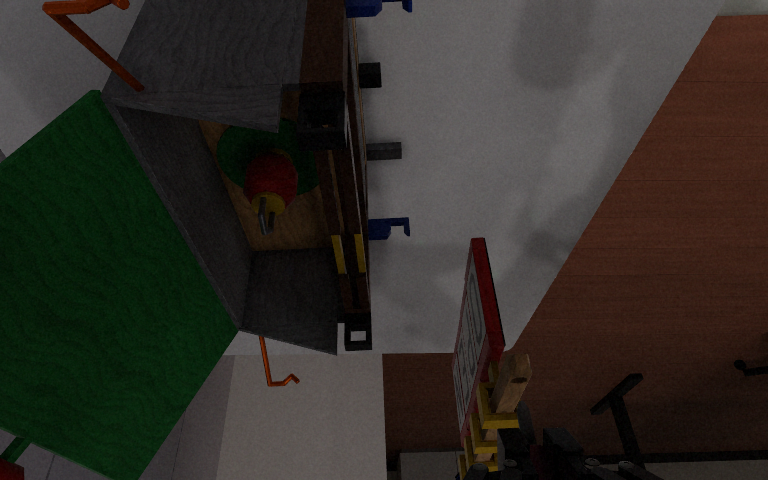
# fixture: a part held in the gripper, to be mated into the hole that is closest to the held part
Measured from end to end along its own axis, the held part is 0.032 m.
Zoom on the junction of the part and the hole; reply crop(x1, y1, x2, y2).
crop(440, 320, 590, 470)
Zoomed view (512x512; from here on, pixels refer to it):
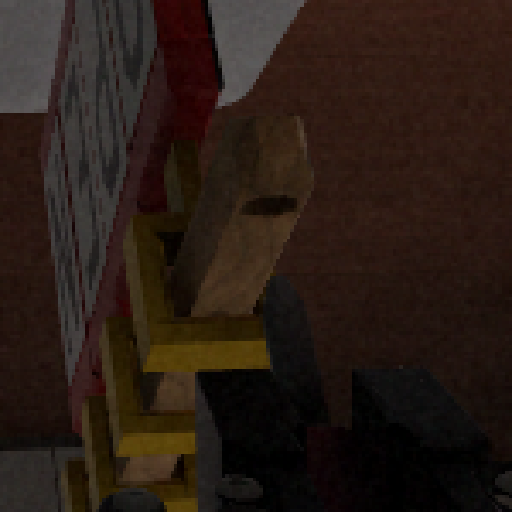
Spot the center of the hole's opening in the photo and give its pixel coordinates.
(269, 206)
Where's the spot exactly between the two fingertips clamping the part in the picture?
(309, 439)
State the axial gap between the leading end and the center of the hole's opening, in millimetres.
9.8
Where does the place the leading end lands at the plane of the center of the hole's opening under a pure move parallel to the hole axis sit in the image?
(261, 197)
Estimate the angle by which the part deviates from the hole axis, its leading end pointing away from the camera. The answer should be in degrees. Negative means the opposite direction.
5
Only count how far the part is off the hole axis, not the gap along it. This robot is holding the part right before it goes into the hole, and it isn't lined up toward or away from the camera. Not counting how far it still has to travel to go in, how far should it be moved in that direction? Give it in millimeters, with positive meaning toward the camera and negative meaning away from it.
-3.3 mm
